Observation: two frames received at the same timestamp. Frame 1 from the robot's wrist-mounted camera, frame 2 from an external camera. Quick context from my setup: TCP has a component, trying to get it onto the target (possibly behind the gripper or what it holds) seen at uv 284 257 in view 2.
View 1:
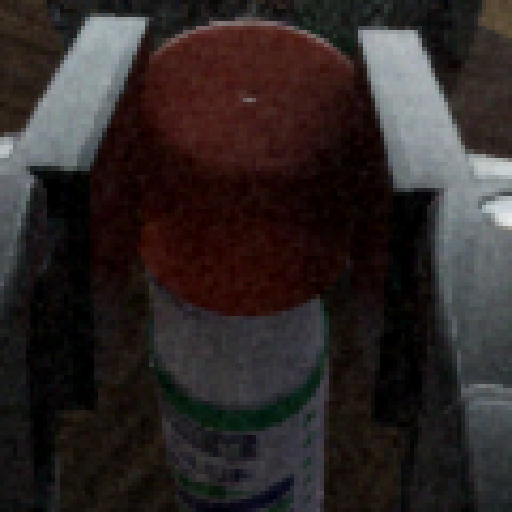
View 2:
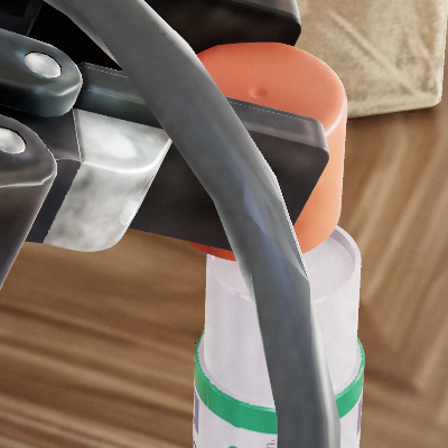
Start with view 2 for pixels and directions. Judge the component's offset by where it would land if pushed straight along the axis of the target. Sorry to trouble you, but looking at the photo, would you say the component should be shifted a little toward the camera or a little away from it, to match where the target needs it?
away
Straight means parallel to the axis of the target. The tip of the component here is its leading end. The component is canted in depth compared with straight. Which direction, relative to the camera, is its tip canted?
Away from the camera
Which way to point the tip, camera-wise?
Toward the camera.
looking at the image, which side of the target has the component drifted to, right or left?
left
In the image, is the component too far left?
Yes
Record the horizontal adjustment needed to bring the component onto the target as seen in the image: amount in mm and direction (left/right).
5 mm right
